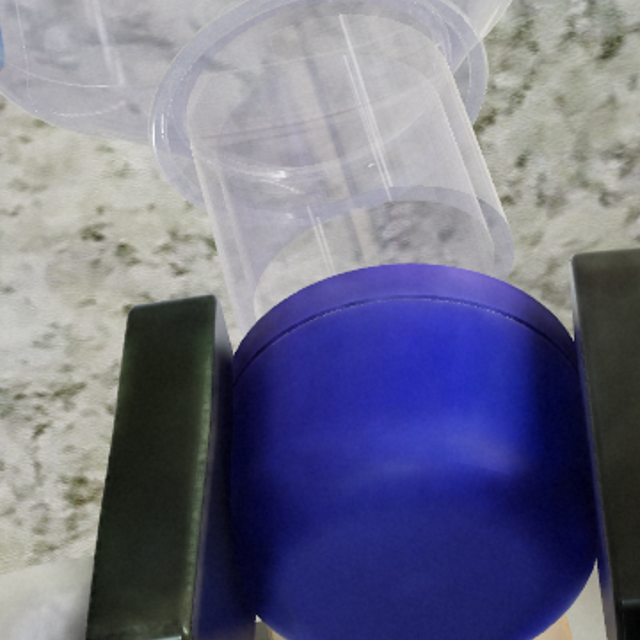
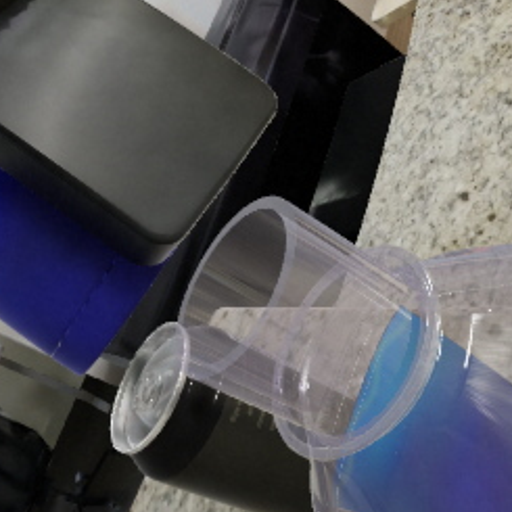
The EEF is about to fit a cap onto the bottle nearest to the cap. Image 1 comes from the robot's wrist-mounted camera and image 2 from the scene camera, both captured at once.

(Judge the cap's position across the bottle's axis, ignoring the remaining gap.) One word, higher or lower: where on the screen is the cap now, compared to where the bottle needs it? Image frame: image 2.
lower
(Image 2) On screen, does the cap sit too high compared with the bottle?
No
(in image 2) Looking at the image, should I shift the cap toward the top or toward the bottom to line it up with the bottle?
Shift it toward the top of the image.
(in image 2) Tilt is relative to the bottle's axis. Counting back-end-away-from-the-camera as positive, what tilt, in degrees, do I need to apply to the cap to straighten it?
-15 degrees
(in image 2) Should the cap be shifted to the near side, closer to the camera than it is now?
No
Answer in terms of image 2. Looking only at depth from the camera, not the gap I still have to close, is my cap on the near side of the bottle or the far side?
It's on the near side.
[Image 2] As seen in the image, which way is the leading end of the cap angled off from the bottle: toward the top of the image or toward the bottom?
bottom
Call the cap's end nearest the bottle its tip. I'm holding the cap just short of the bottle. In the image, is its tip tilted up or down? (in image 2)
Down
